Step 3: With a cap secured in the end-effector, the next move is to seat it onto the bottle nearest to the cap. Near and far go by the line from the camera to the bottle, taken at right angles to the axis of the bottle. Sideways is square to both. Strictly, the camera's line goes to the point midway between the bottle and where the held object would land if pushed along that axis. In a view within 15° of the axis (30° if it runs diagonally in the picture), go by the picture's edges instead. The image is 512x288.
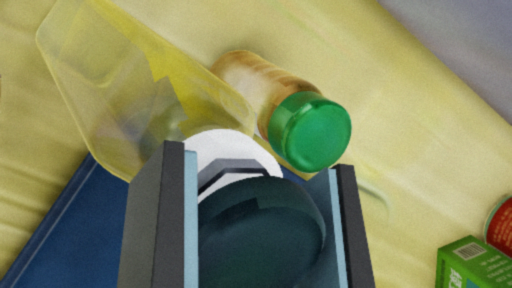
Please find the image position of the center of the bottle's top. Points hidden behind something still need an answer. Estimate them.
x=235, y=217
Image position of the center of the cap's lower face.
x=247, y=232
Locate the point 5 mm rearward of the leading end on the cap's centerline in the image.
x=253, y=246
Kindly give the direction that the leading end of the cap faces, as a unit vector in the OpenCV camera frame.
[-0.29, -0.52, 0.80]
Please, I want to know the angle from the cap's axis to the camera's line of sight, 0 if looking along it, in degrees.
44
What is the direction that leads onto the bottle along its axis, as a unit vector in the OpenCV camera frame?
[-0.43, -0.36, 0.82]
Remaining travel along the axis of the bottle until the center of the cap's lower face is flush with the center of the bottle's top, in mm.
7 mm
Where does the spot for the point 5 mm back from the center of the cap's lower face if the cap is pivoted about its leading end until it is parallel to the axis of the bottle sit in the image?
x=256, y=243
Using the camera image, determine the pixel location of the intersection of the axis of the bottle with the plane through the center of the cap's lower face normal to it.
x=247, y=231
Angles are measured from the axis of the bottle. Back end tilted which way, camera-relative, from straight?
Away from the camera.
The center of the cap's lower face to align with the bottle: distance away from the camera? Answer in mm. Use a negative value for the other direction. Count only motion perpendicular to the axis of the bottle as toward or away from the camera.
0
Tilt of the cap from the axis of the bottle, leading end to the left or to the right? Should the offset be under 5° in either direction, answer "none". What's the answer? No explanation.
right
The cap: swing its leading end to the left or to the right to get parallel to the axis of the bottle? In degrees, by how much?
12° left
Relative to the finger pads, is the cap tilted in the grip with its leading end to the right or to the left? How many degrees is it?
0°
